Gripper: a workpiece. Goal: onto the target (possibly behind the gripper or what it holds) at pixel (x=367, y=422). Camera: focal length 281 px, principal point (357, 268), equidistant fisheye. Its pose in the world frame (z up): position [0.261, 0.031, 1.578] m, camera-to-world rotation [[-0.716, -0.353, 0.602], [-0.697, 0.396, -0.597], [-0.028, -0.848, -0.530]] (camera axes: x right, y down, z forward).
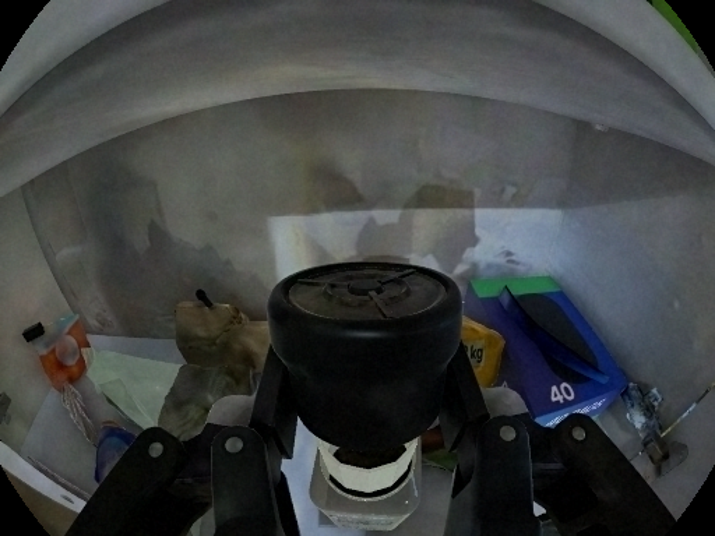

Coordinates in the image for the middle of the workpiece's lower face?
(368, 396)

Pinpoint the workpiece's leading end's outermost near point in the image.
(368, 452)

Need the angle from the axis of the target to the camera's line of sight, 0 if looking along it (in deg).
26

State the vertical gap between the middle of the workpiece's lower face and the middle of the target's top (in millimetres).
22

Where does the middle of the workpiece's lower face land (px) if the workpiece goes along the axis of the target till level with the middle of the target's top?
(368, 424)

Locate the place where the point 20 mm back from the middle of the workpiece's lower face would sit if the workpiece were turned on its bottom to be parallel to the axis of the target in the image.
(368, 357)

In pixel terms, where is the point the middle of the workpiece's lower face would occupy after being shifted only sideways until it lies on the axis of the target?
(366, 394)

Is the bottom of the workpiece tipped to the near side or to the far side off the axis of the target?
Near side

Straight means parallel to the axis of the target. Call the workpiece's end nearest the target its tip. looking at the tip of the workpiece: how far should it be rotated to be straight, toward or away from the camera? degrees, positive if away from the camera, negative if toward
+17°

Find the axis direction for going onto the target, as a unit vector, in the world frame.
[0.00, 0.00, -1.00]

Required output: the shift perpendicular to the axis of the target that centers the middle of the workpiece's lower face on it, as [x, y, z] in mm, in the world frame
[0.9, -0.2, 0.0]

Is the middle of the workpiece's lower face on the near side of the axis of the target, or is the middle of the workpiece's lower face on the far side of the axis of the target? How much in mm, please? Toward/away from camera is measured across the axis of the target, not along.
1 mm to the near side

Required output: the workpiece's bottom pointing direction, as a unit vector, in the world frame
[-0.21, 0.20, -0.96]

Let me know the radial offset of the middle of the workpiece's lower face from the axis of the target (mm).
1
